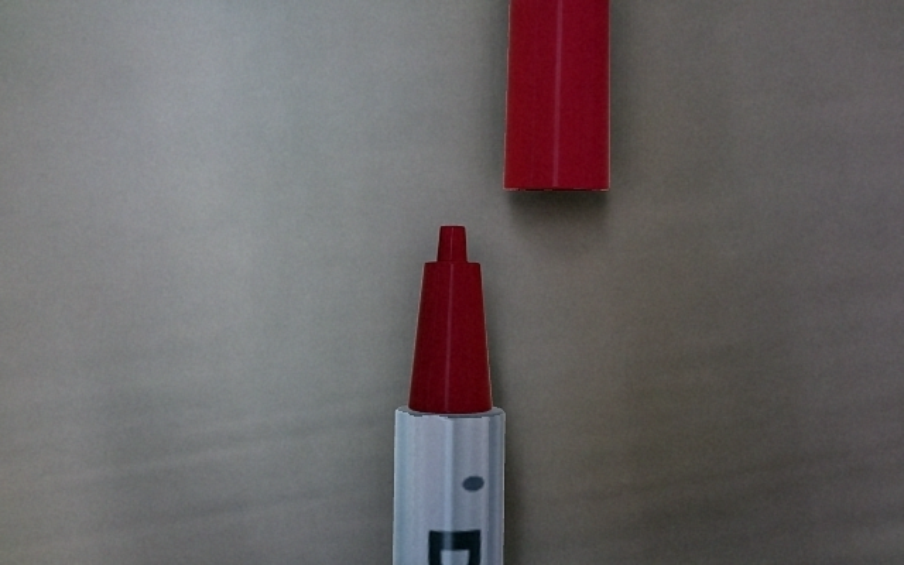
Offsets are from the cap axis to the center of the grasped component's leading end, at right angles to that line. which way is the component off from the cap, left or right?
left
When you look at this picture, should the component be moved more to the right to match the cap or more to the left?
right
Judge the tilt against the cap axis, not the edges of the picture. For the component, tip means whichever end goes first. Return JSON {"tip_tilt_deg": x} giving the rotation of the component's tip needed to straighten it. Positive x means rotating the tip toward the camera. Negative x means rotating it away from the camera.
{"tip_tilt_deg": 6}
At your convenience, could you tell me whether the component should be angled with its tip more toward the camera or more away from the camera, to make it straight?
Toward
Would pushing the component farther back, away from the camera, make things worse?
No
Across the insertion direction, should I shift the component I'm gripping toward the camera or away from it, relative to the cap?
I should shift it away from the camera.
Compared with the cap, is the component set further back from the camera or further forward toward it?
Further forward
